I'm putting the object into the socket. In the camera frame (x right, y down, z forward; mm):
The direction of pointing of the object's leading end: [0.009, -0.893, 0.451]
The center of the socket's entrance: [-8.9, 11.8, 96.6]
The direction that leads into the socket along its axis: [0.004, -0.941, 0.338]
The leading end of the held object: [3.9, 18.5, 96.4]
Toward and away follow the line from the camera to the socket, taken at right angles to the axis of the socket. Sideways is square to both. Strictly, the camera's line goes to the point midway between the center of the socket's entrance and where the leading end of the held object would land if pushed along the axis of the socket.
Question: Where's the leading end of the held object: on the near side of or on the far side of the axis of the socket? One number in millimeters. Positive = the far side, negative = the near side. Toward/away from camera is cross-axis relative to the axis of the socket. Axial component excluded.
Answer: 1.7

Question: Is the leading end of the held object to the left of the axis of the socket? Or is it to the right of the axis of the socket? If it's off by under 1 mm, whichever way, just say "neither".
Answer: Right

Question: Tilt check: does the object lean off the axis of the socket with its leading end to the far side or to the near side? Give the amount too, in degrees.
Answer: 7° to the far side
